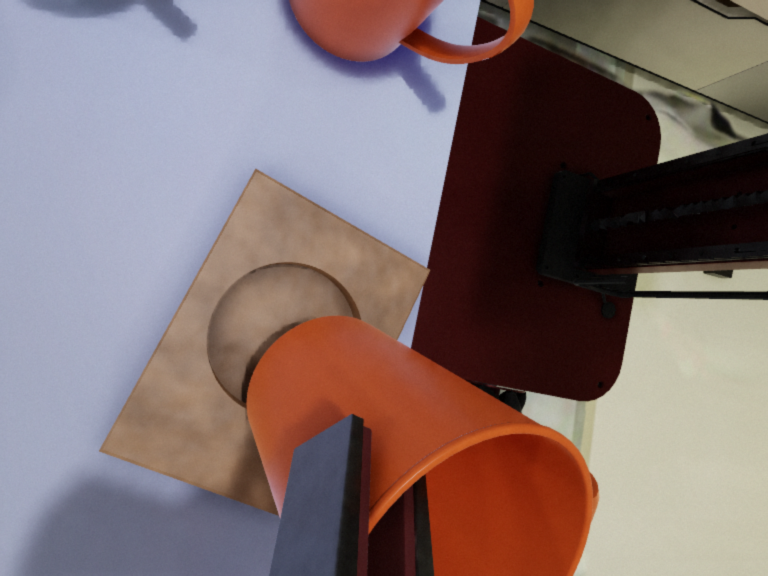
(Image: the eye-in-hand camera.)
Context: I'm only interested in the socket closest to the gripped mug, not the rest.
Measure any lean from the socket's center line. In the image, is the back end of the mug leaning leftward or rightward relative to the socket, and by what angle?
Rightward, 8°

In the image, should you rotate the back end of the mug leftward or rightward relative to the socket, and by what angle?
Leftward, 8°

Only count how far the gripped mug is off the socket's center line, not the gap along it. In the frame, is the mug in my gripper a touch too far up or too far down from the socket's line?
down

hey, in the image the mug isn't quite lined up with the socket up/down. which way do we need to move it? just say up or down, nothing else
up

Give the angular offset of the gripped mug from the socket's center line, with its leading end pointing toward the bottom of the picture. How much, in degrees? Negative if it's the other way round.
-16

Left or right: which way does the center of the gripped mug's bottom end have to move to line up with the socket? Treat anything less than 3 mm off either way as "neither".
left
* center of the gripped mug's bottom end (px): [326, 390]
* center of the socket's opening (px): [289, 339]
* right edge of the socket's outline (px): [363, 337]
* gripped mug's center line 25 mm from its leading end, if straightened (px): [340, 402]
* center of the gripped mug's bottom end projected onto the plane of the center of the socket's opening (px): [317, 382]
